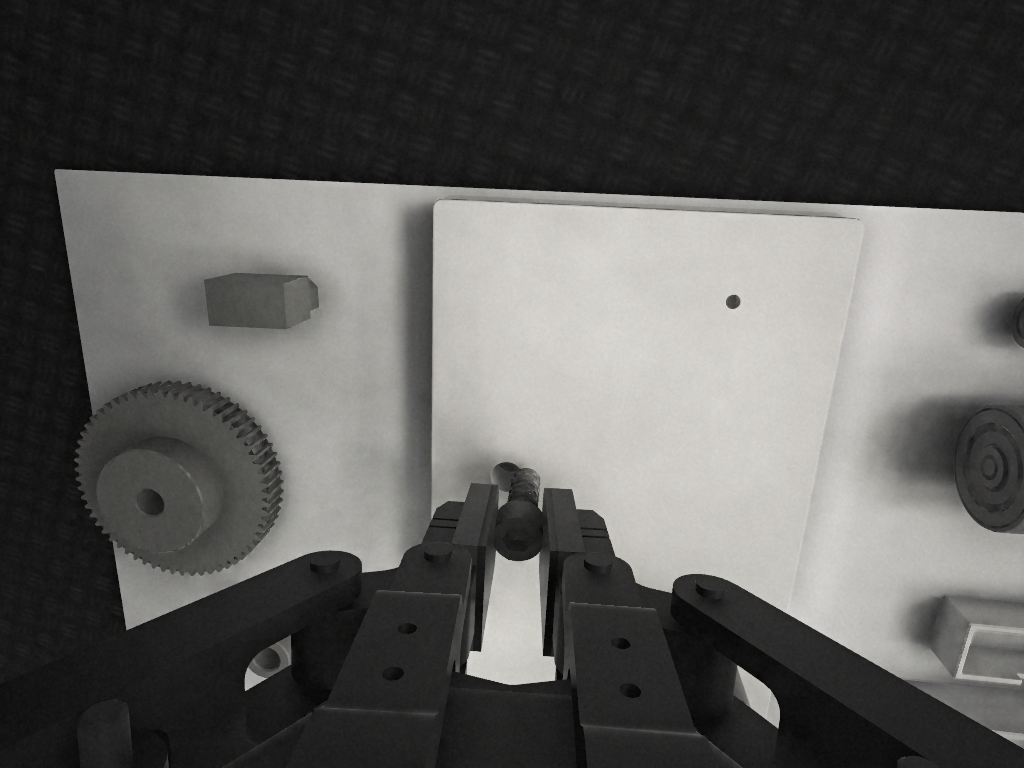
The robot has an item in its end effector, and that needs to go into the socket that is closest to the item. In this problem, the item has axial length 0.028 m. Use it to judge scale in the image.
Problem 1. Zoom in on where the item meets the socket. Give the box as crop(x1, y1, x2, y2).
crop(460, 430, 600, 570)
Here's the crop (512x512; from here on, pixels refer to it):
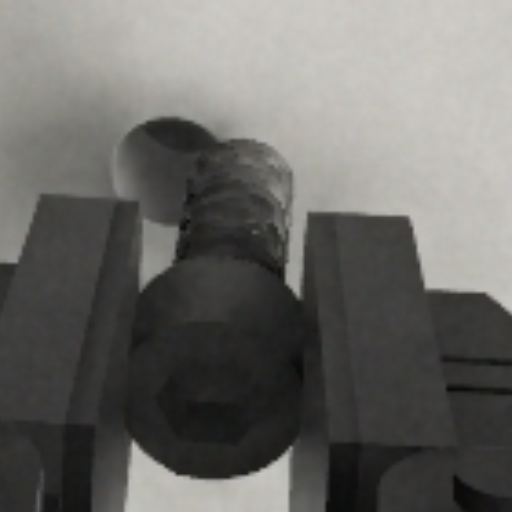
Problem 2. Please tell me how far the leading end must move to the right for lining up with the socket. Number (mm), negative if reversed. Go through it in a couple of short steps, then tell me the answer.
Leading end at [241, 183], socket at [170, 172]
Gap along the axis ≈ 4.0 mm
Pushed straight in, it lands at [245, 161]
Its miss has a component of 70.7 px to the right
Scale that way ≈ 13.01 px/mm
Offset = 70.7 / 13.01 = 5.4 mm
So: -5.4
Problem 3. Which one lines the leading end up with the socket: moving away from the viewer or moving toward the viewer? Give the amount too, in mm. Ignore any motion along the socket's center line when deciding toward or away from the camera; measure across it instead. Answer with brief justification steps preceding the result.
Leading end at [241, 183], socket at [170, 172]
Gap along the axis ≈ 4.0 mm
Pushed straight in, it lands at [245, 161]
Its miss has a component of 27.2 px toward the viewer
Scale that way ≈ 11.87 px/mm
Offset = 27.2 / 11.87 = 2.3 mm
So: 2.3 mm away
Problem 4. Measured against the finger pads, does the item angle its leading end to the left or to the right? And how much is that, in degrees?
3° right
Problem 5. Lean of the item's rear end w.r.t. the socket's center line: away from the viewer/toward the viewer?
away
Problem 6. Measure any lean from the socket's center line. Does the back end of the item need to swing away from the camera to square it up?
No
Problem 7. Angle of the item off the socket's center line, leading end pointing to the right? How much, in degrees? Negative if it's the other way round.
-1
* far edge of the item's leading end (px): [231, 228]
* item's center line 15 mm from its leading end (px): [226, 292]
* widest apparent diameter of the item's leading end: 106 px
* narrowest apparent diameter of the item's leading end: 92 px
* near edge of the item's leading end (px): [251, 137]
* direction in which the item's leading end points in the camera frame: [0.09, -0.36, 0.93]
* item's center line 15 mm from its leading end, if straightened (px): [224, 276]
